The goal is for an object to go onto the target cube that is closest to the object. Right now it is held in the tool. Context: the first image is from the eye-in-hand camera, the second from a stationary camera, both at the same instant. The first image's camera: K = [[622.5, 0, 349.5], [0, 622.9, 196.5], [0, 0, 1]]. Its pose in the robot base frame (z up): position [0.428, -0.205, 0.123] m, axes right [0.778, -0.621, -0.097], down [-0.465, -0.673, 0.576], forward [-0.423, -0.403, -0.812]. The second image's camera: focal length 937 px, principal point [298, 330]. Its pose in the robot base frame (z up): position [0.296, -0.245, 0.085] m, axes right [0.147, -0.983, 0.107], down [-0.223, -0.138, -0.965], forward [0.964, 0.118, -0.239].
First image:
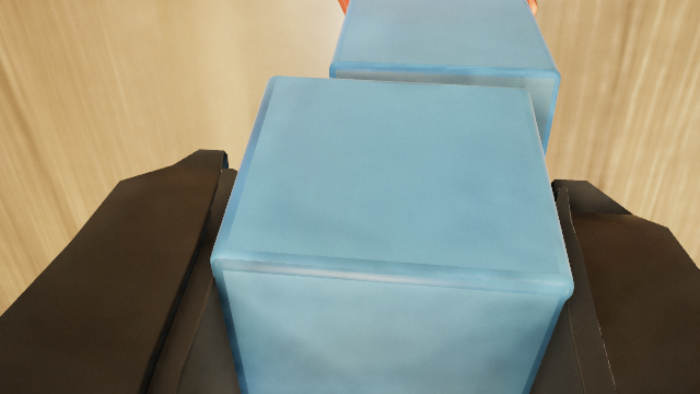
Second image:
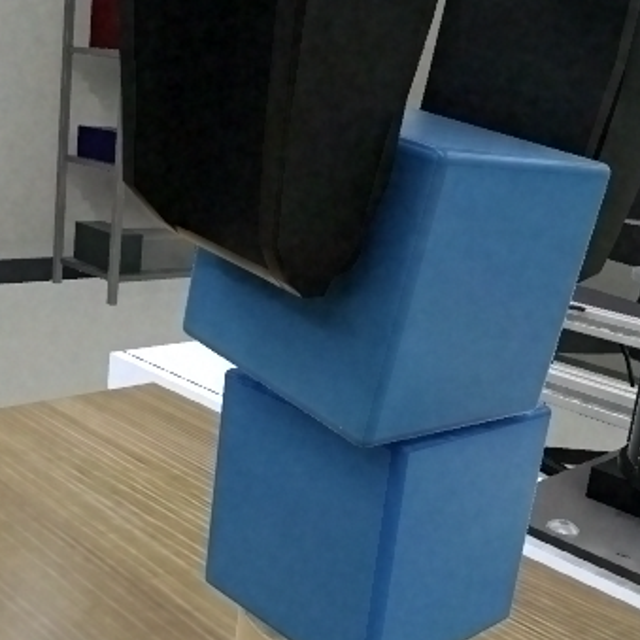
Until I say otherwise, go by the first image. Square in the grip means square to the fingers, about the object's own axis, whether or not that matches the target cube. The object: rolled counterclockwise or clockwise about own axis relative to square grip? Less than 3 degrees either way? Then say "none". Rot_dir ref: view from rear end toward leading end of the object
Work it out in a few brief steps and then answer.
Across its leading end, its midline runs from [277, 172] to [506, 186]
Square in the fingers, that would run from [277, 173] to [506, 186]
So it's rolled about 0°
=> none

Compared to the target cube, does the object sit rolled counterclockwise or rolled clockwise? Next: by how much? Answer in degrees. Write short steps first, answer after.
Across its leading end, its midline runs from [277, 172] to [506, 186]
Matched to the target cube, that would run from [277, 174] to [506, 184]
So it's rolled about 1° clockwise
=> 1 degree clockwise

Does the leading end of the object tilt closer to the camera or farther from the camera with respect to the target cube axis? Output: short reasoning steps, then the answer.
If it were straight, the object would be seen about 34° from end-on
It's seen about 41° from end-on
Its rear end leans 41 - 34 = 7° farther from the camera, so its leading end points closer to the camera
=> Closer

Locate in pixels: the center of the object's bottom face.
[390, 179]

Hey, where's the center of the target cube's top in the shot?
[435, 169]

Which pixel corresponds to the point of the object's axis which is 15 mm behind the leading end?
[385, 267]

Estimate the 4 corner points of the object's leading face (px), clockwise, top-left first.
[267, 70], [530, 84], [487, 265], [284, 251]

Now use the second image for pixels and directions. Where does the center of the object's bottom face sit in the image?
[358, 372]

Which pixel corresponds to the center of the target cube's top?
[388, 387]

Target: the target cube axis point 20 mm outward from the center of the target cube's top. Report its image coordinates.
[410, 220]

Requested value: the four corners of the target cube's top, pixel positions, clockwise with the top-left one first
[219, 367], [377, 344], [557, 406], [403, 448]

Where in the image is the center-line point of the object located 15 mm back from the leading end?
[389, 247]

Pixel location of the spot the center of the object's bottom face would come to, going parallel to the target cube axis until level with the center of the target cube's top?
[356, 394]

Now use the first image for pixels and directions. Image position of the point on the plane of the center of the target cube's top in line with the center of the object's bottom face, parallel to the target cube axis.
[391, 168]
